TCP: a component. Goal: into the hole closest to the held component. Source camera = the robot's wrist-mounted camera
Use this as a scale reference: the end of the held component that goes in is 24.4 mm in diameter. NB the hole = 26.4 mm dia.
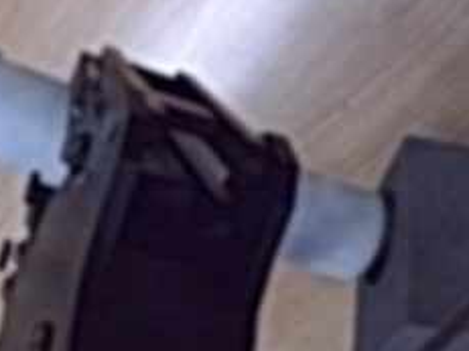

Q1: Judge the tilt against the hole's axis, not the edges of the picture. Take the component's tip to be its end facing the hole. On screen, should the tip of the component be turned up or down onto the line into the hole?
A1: up
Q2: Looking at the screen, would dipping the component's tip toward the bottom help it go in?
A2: No
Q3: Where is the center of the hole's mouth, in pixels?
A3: x=380, y=237
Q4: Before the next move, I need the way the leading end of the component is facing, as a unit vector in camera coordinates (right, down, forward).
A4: [0.92, 0.36, 0.15]
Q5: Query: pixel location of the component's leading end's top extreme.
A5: x=373, y=190
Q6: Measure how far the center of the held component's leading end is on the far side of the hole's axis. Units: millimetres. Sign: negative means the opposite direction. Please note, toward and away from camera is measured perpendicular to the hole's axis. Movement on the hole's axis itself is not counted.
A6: -3.9
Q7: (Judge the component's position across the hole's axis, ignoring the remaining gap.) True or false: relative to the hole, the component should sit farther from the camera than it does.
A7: True
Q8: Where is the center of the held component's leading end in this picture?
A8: x=360, y=235
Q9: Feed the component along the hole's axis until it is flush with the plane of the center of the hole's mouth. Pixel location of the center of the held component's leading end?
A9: x=383, y=239
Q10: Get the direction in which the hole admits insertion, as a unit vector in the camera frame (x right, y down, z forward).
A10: [0.98, 0.21, -0.07]
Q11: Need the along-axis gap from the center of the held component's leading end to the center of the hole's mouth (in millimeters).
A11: 6.3 mm
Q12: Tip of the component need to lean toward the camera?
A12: Yes
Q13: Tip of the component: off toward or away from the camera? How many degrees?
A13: Away, 15°
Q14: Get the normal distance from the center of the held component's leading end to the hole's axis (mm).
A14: 3.9 mm
